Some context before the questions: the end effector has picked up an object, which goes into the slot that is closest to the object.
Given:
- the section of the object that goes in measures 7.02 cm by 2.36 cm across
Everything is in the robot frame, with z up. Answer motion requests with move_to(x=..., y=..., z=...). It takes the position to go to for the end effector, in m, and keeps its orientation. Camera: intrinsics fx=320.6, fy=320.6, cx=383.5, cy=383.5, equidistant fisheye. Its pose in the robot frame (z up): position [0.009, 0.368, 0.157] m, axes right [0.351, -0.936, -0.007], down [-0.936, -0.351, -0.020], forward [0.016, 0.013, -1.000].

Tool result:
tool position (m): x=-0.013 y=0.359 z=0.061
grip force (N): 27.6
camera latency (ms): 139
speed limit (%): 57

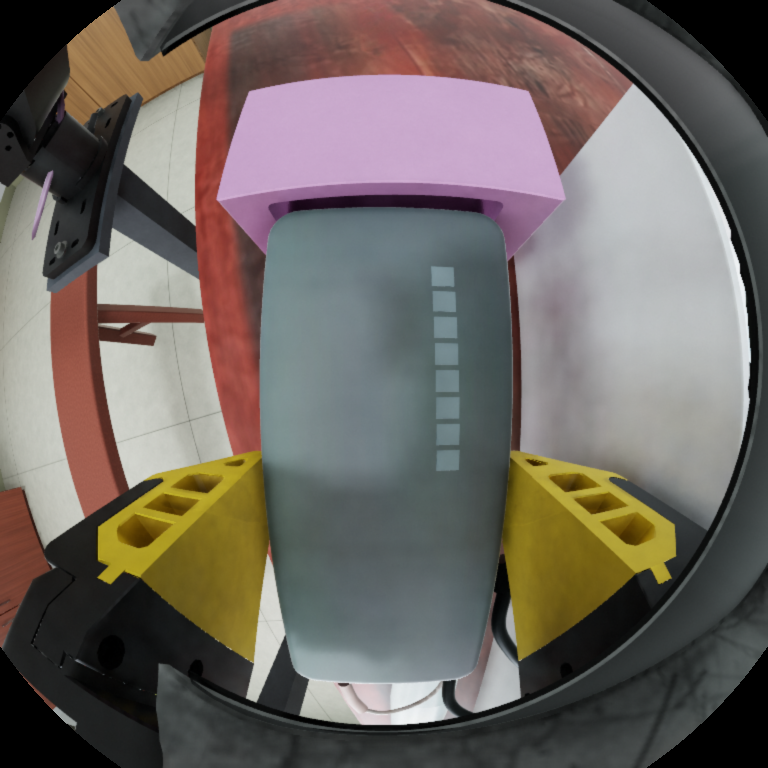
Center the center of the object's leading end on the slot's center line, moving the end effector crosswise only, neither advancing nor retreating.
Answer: move_to(x=-0.013, y=0.359, z=0.063)

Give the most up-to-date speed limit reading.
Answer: 57%
